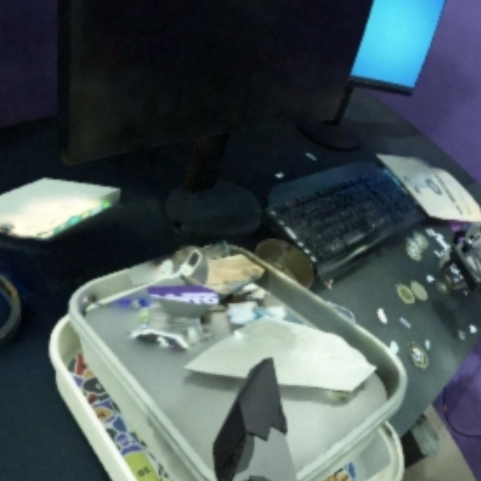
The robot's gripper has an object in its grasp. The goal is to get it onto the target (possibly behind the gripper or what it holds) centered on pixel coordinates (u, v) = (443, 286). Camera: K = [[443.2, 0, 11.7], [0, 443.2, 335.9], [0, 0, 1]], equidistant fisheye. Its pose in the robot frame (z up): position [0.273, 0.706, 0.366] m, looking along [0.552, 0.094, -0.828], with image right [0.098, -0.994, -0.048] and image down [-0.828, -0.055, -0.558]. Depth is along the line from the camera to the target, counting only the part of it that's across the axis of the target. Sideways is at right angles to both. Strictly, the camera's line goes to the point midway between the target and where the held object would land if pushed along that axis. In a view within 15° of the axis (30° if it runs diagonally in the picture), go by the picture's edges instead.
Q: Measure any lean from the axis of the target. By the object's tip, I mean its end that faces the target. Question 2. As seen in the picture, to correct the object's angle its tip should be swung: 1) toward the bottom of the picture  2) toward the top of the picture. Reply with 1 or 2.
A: 1
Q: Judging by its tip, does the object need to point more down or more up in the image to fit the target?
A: down
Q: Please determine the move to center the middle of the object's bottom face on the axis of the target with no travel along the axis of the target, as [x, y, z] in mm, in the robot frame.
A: [-12.5, 14.2, 0.0]
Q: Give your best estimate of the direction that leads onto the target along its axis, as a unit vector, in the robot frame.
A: [0.00, 0.00, -1.00]
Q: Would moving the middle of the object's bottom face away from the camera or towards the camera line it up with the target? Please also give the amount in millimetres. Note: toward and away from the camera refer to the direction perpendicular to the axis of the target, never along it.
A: Unclear from this view: somewhere between 43 mm towards and 13 mm towards. A closer look or another angle would help.
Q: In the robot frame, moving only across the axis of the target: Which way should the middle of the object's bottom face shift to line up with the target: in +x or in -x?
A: -x
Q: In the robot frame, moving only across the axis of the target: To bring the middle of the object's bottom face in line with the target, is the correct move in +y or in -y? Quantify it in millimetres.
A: Hard to tell from this view: somewhere between 5 mm +y and 27 mm +y. I'd look again from closer, or from another side.
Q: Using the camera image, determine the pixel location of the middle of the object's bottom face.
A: x=447, y=279
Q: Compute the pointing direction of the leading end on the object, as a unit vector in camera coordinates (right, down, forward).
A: [0.01, 0.43, 0.90]
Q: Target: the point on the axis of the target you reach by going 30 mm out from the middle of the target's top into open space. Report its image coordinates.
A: x=452, y=275
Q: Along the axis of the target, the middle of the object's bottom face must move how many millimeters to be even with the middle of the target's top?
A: Can't tell exactly from this far: about 0 to 79 mm. A closer look would settle it.
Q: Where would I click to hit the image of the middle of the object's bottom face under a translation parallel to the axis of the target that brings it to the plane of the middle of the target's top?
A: x=445, y=282
